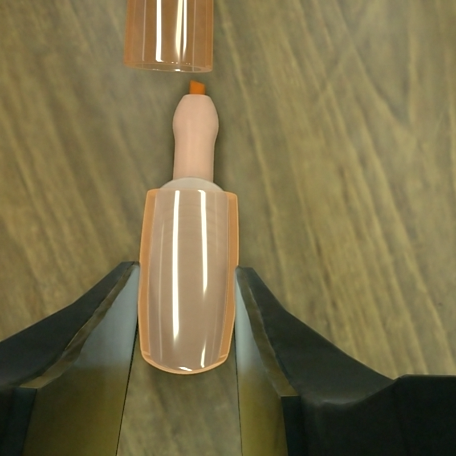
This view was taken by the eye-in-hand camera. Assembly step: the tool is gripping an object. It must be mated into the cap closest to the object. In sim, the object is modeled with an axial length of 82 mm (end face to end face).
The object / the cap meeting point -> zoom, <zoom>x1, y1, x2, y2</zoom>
<zoom>80, 10, 320, 250</zoom>
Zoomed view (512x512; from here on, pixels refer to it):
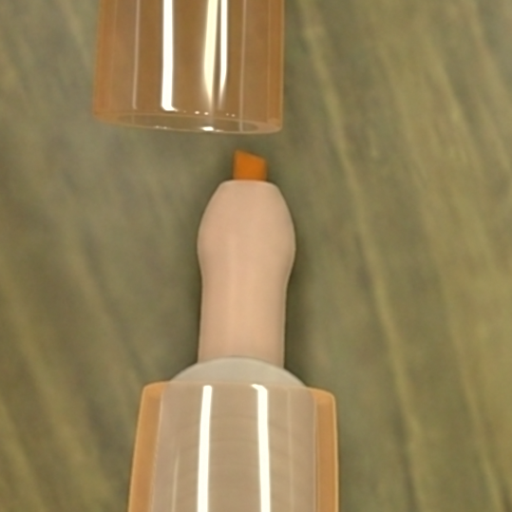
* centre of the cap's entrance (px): (187,123)
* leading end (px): (250,151)
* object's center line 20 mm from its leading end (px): (244,294)
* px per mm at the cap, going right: 7.6
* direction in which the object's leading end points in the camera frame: [0.03, -0.99, 0.14]
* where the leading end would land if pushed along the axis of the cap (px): (251,129)
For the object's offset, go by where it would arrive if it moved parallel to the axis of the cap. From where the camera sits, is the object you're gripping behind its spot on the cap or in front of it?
Behind
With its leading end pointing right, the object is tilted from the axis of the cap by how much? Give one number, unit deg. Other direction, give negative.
1
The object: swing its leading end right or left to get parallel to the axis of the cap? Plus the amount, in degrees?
1 degree left
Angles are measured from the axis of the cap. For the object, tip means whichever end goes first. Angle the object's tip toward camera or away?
toward
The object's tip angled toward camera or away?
away
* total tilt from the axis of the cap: 16 degrees
